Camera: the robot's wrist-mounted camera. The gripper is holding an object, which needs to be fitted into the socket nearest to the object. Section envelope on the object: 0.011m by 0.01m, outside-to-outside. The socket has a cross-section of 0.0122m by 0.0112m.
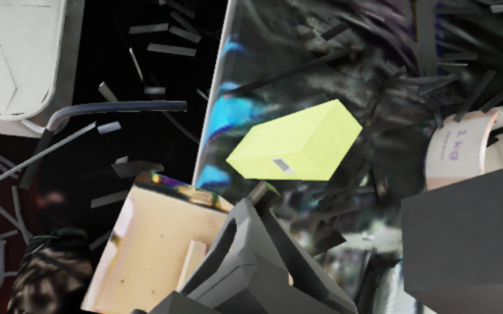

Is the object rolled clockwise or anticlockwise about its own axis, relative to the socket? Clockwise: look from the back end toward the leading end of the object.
clockwise

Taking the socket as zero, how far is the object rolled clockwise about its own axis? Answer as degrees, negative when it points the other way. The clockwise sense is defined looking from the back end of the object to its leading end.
17

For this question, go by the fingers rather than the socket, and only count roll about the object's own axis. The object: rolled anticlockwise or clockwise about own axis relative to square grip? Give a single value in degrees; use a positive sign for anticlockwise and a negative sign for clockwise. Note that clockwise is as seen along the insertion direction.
-14

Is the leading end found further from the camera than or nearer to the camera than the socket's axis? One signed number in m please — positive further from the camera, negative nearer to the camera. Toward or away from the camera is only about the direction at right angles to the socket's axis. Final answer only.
-0.0033

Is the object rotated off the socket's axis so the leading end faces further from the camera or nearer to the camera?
nearer

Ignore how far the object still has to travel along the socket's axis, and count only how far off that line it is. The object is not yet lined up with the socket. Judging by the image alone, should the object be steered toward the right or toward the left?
Toward the left

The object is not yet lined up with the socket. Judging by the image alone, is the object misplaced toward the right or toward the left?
Toward the right
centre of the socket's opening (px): (283, 166)
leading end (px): (271, 187)
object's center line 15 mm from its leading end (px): (255, 206)
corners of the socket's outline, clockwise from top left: (271, 159), (281, 158), (294, 172), (285, 172)
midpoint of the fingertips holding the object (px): (249, 209)
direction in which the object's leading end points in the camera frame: [0.62, -0.77, -0.16]
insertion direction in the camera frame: [0.58, -0.75, 0.32]
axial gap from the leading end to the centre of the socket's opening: 0.0162 m
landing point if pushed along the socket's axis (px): (286, 166)
